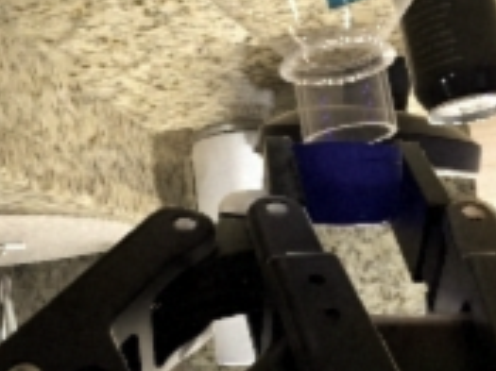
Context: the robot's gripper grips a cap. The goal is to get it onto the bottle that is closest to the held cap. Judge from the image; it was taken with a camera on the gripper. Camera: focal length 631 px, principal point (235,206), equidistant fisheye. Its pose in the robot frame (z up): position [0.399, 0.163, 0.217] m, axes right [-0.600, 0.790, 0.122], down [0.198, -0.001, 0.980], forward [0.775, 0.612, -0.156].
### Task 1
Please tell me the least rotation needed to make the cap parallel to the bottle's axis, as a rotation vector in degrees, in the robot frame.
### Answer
[-1, -12, 0]
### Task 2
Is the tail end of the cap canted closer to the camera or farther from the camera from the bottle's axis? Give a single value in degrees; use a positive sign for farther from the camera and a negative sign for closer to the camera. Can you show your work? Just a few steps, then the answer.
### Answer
If it were straight, the cap would be seen about 77° from end-on
It's seen about 84° from end-on
Its tail end leans 84 - 77 = 7° farther from the camera, so its leading end points closer to the camera
So: 7
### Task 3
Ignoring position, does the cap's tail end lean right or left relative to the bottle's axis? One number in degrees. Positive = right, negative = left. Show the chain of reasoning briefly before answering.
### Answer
Leading end at (344,147)
10 mm back along its center line: (343,186)
If it were straight, that would be at (350,185)
The difference has a component of 6.8 px left
At about 3.86 px/mm, that's 6.8 / 3.86 = 1.8 mm
Its tail end leans asin(1.8 / 10) = 10° that way, so its leading end points right
So: -10
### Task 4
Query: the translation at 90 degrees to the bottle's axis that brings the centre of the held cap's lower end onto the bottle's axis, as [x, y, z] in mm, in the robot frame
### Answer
[-0.1, 3.0, 0.0]
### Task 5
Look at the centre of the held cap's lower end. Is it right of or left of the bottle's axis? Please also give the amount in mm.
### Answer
left, 2.0 mm
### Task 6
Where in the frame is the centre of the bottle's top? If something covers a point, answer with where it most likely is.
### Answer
(350,136)
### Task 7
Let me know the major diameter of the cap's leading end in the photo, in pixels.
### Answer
114 px
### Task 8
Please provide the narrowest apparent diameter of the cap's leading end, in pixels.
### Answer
11 px
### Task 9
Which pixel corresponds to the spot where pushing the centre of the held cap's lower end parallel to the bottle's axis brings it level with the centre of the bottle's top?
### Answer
(342,136)
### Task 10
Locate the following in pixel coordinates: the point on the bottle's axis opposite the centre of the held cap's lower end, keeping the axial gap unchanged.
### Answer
(352,148)
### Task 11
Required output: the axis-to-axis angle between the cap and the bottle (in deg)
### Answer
12 degrees
